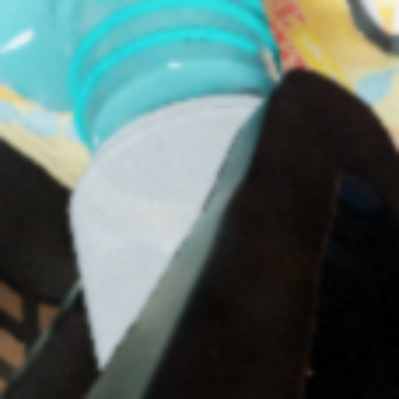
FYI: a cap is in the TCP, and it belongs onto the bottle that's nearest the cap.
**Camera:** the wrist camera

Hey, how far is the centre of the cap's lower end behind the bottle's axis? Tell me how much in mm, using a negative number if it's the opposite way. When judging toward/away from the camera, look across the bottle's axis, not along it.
+2.6

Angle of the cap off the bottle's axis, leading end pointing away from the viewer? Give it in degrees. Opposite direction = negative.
-6

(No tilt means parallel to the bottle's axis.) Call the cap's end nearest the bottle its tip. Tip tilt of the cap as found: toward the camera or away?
As found, the tip is tilted 6° toward the camera.

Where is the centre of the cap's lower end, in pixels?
(200, 171)

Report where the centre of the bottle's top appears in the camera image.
(192, 141)

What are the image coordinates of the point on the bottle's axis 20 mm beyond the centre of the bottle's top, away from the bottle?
(227, 269)

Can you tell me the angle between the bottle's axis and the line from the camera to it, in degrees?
49

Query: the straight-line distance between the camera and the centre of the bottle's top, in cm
12.4 cm

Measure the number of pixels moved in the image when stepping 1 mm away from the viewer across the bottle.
5.2

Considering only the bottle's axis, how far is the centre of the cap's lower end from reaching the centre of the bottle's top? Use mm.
3.0 mm

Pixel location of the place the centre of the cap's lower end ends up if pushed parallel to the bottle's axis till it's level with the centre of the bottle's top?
(195, 154)
